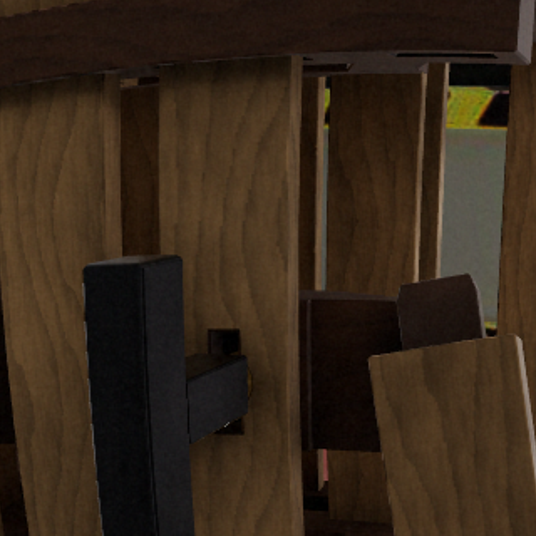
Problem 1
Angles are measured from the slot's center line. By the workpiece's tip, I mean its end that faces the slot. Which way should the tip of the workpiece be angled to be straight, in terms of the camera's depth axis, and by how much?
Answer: Toward the camera, 15°
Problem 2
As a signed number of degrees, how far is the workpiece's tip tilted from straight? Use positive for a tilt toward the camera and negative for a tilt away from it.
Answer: -15°
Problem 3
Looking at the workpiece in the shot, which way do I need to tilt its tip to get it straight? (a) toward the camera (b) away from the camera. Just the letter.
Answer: a
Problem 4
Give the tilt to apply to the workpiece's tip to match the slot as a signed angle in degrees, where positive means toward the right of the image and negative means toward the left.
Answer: +9°
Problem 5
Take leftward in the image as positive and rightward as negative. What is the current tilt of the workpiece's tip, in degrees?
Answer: 9°
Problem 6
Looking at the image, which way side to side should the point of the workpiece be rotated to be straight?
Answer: Right
